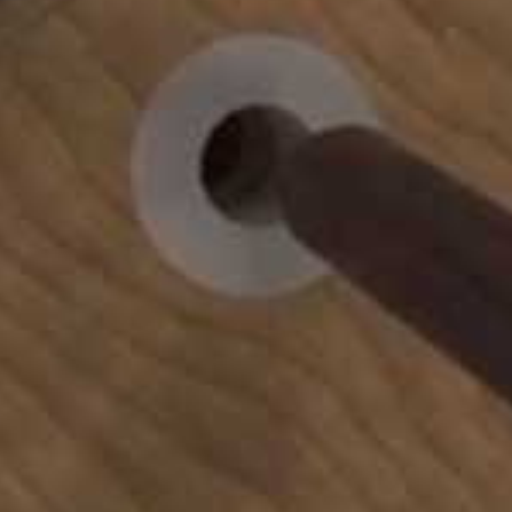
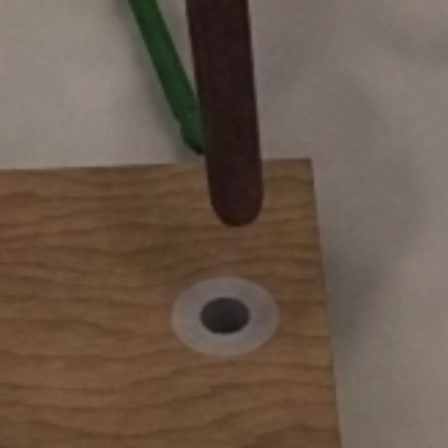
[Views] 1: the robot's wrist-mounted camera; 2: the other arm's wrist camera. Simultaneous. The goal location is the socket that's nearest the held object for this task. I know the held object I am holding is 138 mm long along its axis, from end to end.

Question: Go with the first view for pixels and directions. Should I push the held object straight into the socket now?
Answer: No. Swing the held object's tail end 5.7° toward the top of the picture, pivoting on its leading end. Move the held object 0.8 mm toward the bottom of the picture and 3.5 mm away from the viewer. Then push it straight in.
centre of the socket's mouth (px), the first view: (260, 166)
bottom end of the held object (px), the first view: (330, 181)
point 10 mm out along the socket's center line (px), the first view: (295, 179)
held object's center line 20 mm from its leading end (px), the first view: (417, 240)
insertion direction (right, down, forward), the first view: [-0.44, -0.17, 0.88]
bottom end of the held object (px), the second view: (238, 213)
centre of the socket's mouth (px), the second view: (225, 315)
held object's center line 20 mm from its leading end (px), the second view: (229, 125)
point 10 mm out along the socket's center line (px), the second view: (223, 282)
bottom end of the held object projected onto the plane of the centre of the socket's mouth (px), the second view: (240, 312)
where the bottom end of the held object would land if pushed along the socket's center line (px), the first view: (228, 145)
